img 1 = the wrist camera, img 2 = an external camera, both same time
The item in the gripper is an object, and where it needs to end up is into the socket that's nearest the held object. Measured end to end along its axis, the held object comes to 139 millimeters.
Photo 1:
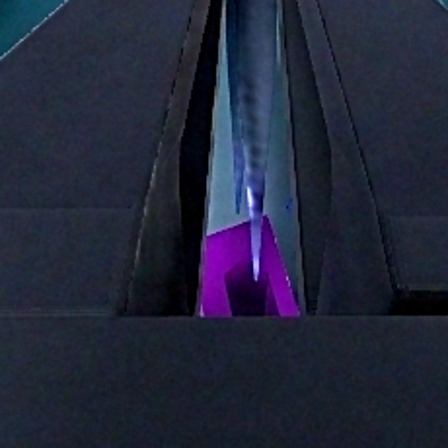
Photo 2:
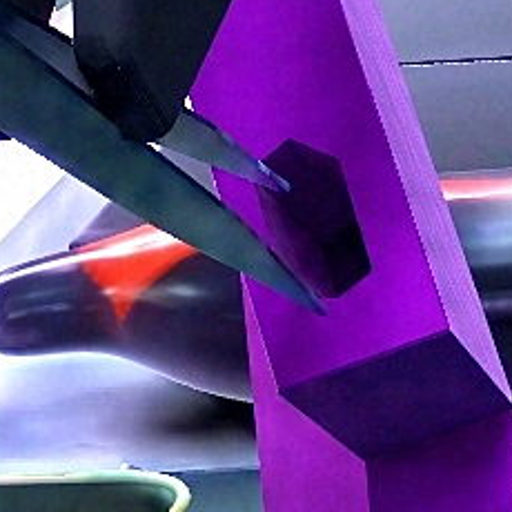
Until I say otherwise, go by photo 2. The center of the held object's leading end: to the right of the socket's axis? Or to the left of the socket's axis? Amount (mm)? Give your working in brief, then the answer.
Leading end at (305, 249), socket at (310, 218)
Gap along the axis ≈ 10.1 mm
Pushed straight in, it lands at (327, 272)
Its miss has a component of 17.4 px right
Scale that way ≈ 9.2 px/mm
Offset = 17.4 / 9.2 = 1.9 mm
=> 1.9 mm right

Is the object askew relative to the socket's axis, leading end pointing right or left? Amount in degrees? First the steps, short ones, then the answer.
Leading end at (305, 249)
50 mm back along its center line: (177, 168)
If it were straight, that would be at (170, 109)
The difference has a component of 7.5 px right
At about 11.47 px/mm, that's 7.5 / 11.47 = 0.7 mm
Its back end leans asin(0.7 / 50) = 1° that way, so its leading end points left
=> 1 deg left

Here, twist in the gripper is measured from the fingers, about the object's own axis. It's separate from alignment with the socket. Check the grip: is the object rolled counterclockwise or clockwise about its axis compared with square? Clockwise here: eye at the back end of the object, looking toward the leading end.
Counterclockwise

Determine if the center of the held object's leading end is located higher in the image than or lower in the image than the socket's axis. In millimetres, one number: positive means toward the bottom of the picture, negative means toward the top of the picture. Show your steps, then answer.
Leading end at (305, 249), socket at (310, 218)
Gap along the axis ≈ 10.1 mm
Pushed straight in, it lands at (327, 272)
Its miss has a component of 55.3 px toward the bottom of the picture
Scale that way ≈ 9.18 px/mm
Offset = 55.3 / 9.18 = 6.0 mm
=> +6.0

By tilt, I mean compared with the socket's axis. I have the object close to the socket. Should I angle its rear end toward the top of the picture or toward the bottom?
Top

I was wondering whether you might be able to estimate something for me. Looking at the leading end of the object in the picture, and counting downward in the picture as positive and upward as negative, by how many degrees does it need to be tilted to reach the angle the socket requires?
+6°
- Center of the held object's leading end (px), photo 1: (246, 243)
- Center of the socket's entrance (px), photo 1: (254, 310)
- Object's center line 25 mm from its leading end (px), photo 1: (248, 146)
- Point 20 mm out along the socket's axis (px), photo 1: (257, 244)
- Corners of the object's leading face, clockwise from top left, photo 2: (281, 188), (290, 184), (331, 312), (321, 316)
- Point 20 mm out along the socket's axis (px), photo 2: (264, 168)
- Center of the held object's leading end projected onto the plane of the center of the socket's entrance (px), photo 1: (245, 275)
